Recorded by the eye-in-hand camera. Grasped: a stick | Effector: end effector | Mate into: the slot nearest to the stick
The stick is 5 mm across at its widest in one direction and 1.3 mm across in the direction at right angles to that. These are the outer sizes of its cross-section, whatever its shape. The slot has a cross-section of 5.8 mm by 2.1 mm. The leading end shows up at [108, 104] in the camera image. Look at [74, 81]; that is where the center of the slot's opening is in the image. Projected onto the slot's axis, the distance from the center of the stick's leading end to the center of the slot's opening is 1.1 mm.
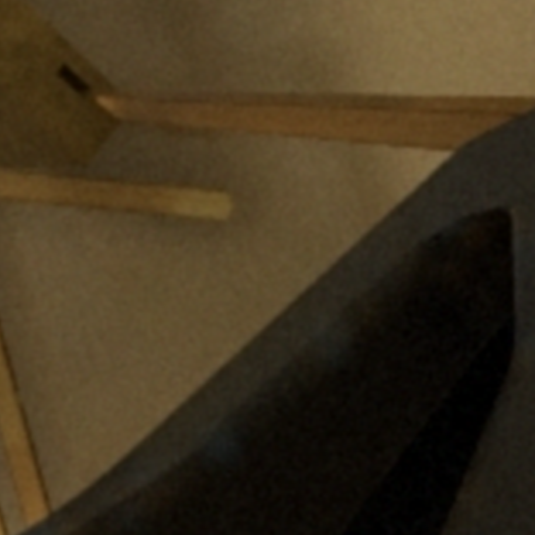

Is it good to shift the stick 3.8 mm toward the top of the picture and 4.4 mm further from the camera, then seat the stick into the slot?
No. That move goes the wrong way. Tilt the stick's back end 2° toward the top of the picture and 13° further from the camera, pivoting on its leading end. Move the stick 3.8 mm toward the top of the picture and 4.4 mm nearer to the camera. Then push it straight in.
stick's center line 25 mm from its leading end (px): [159, 107]
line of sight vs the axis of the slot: 26°
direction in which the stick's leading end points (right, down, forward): [-0.16, -0.04, 0.99]
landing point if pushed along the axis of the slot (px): [105, 105]
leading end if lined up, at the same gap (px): [77, 81]
